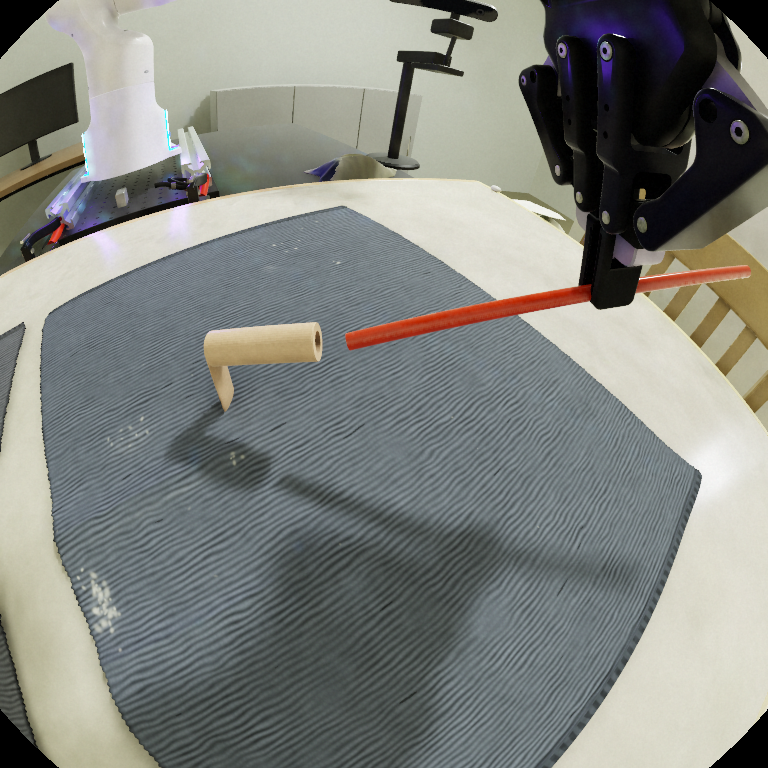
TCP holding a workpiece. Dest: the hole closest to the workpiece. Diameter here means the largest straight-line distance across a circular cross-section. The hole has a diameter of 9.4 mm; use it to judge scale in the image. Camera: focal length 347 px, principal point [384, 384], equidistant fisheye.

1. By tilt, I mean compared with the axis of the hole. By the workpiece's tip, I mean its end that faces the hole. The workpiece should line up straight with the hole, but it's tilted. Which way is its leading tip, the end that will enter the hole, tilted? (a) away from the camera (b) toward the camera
a
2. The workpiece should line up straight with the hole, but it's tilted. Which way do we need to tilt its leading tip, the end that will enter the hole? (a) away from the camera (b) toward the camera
b
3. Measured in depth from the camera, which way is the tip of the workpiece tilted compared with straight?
Away from the camera
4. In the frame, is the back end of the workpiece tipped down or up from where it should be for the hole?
up
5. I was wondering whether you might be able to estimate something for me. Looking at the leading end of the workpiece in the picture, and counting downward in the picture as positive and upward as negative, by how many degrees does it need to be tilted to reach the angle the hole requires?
-10.8°
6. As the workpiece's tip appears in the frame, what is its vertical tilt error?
Tip tilted down
